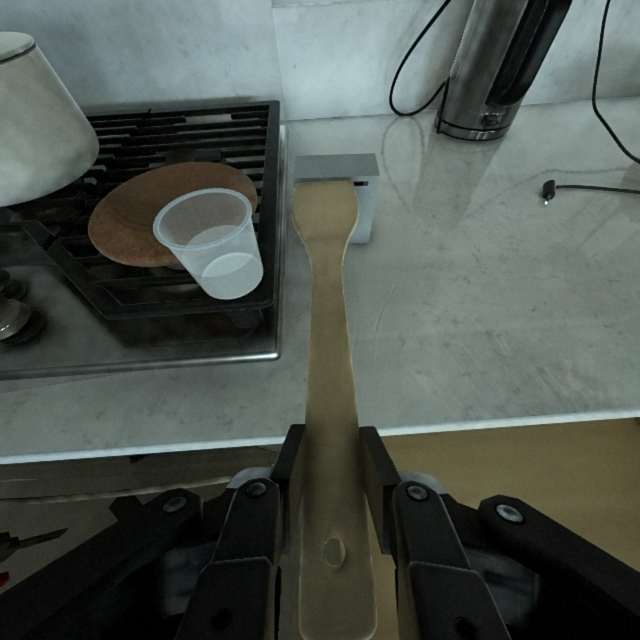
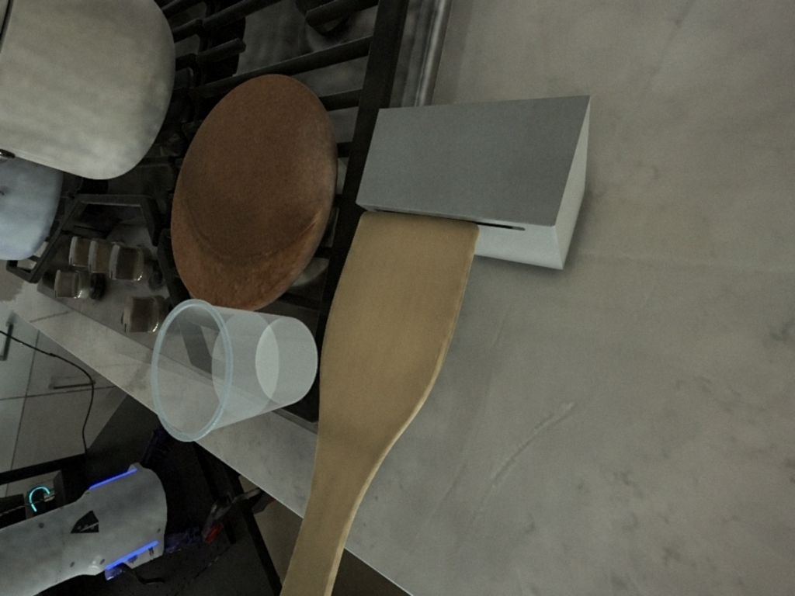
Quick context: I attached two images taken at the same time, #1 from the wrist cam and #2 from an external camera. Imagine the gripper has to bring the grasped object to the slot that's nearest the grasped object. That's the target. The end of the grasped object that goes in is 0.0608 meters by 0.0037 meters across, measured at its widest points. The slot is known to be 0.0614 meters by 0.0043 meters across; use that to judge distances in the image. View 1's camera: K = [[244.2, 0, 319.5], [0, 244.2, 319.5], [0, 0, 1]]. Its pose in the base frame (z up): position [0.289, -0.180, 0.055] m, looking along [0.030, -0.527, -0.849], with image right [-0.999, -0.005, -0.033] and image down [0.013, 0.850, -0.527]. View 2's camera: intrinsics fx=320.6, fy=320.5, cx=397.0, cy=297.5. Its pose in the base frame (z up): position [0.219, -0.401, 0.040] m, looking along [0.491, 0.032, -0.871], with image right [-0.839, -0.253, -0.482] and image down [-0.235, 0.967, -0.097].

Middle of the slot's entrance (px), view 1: (334, 184)
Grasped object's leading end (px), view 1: (323, 182)
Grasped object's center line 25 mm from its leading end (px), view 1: (324, 194)
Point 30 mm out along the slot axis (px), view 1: (335, 201)
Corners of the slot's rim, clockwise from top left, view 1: (304, 183), (364, 181), (363, 185), (305, 187)
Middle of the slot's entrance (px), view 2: (441, 218)
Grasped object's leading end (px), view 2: (416, 215)
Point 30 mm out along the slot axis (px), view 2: (423, 285)
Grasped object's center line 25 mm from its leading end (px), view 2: (401, 269)
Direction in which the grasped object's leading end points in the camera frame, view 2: [0.28, -0.96, 0.04]
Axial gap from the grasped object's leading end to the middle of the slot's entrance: 0.6 mm
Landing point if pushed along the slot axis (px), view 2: (417, 213)
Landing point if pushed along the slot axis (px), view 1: (323, 182)

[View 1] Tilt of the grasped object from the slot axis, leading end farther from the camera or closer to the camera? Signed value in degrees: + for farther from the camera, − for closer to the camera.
4

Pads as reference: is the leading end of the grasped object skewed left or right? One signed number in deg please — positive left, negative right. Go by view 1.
1

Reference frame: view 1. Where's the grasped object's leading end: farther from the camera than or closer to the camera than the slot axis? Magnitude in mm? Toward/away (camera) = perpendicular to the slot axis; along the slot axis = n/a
3.1 mm closer

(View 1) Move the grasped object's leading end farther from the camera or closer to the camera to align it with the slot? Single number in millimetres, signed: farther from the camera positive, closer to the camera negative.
3.1

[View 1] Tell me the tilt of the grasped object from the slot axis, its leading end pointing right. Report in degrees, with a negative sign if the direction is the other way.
-1

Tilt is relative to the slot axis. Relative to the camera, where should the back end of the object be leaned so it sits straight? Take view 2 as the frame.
Away from the camera
